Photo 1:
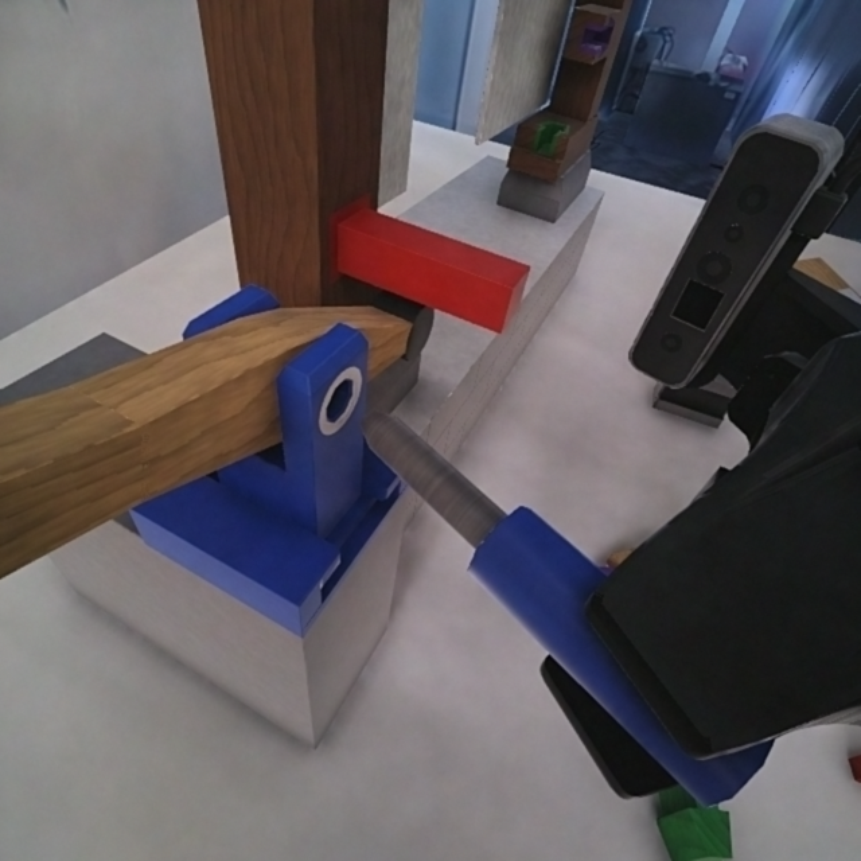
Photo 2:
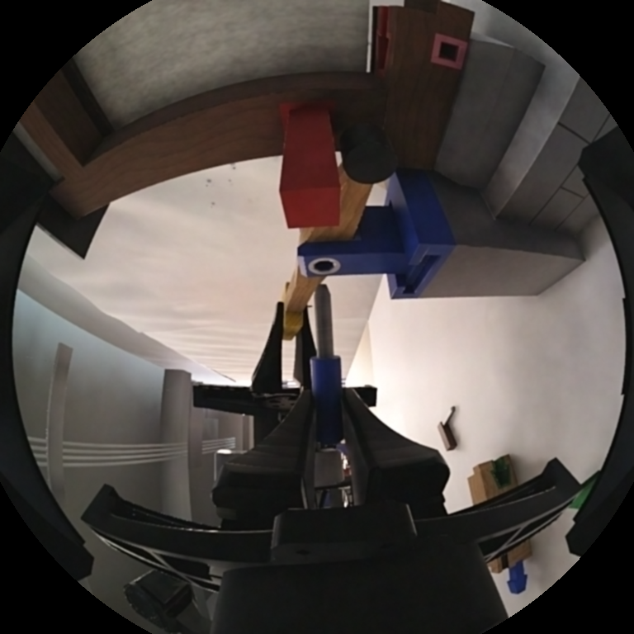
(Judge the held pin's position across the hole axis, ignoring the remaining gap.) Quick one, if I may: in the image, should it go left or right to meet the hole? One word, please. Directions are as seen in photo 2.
right

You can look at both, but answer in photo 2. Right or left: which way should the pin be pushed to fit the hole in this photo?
It should be pushed to the right.

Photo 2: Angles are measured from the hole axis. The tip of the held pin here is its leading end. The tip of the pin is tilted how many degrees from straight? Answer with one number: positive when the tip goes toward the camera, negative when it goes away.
+19°

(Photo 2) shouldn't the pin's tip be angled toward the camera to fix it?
no

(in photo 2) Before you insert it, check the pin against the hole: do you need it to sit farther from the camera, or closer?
Closer

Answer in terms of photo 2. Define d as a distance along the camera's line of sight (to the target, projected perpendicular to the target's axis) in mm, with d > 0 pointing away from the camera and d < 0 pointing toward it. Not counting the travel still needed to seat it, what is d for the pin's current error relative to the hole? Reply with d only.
2.5

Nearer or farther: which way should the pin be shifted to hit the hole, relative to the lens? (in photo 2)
Nearer
